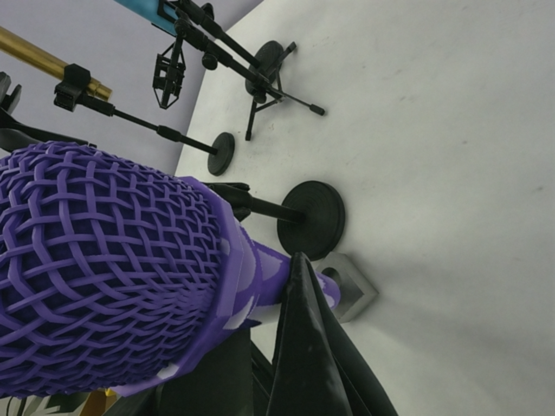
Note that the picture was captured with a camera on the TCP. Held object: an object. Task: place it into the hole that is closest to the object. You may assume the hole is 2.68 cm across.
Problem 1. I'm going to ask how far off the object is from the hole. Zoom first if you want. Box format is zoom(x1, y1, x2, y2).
zoom(270, 240, 370, 340)
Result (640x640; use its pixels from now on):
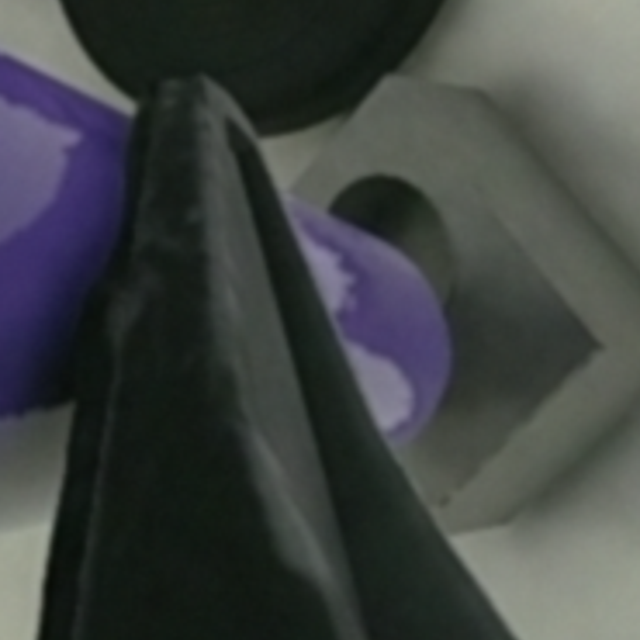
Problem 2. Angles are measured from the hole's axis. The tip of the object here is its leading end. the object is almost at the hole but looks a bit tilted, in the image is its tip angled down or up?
its tip is angled down.
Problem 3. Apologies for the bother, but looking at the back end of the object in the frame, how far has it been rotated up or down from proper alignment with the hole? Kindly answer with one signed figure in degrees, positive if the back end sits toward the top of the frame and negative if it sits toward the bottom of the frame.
+3°
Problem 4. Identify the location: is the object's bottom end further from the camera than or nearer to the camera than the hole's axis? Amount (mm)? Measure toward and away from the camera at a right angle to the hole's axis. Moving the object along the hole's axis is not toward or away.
Nearer, 4.7 mm
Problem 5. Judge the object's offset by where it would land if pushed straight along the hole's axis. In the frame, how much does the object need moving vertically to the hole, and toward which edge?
13.6 mm, toward the top edge
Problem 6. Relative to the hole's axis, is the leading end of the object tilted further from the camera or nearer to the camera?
Further
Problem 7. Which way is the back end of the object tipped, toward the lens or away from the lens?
Toward the lens
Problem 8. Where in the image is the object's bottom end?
(369, 347)
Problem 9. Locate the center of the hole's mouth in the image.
(382, 257)
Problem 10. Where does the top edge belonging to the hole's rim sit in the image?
(375, 174)
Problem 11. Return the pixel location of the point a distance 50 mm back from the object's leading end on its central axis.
(283, 334)
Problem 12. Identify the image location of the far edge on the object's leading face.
(290, 345)
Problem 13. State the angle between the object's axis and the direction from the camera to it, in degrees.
12 degrees
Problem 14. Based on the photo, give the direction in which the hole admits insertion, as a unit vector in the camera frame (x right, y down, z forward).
[0.73, 0.21, 0.65]
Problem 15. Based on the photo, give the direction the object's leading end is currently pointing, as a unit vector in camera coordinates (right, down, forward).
[0.40, 0.35, 0.85]
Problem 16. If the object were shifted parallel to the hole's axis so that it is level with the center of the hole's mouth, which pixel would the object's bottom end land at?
(414, 345)
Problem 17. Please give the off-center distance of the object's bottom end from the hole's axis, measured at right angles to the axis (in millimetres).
14.4 mm
